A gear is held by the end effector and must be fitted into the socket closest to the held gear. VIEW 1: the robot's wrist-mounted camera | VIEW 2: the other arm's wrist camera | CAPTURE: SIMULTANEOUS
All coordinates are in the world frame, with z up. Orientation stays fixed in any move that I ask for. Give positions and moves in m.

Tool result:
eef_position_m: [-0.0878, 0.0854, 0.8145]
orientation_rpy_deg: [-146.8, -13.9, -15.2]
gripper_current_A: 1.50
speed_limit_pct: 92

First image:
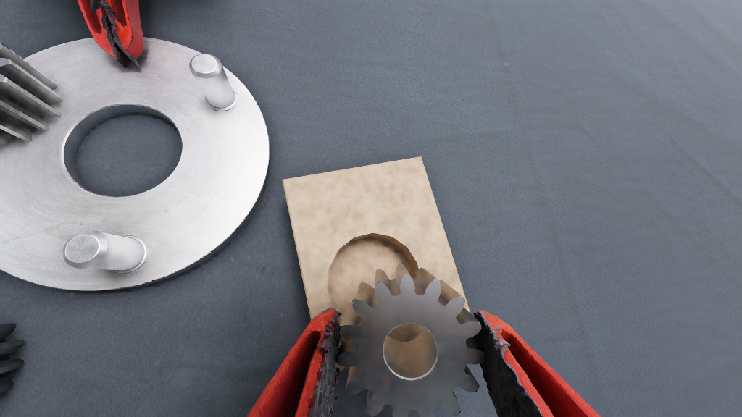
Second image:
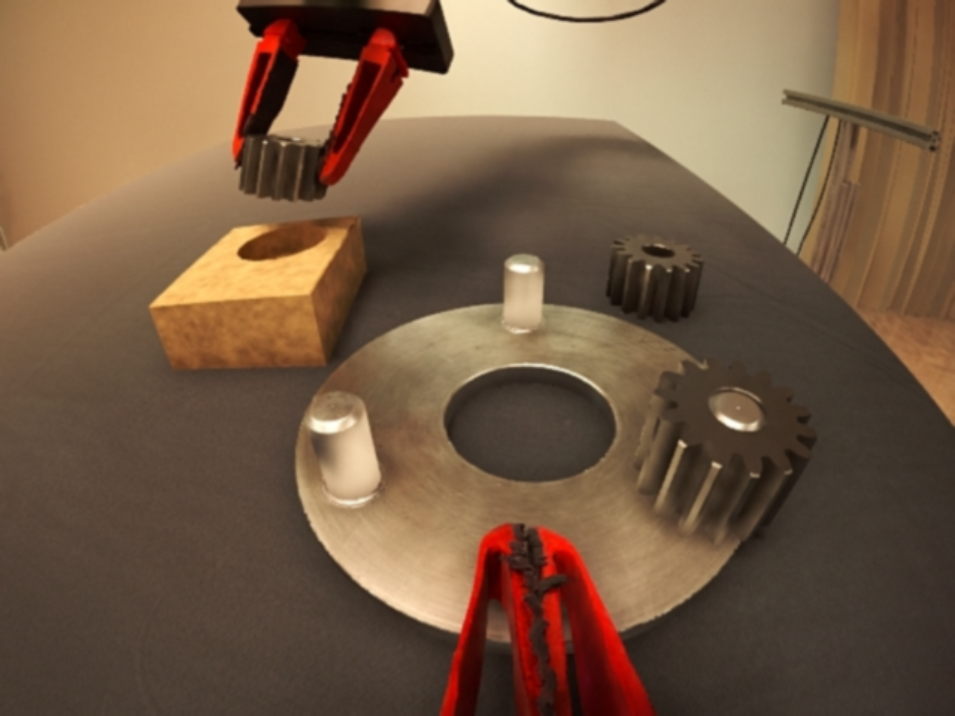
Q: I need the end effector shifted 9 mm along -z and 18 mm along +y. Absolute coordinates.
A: [-0.0878, 0.1034, 0.8055]
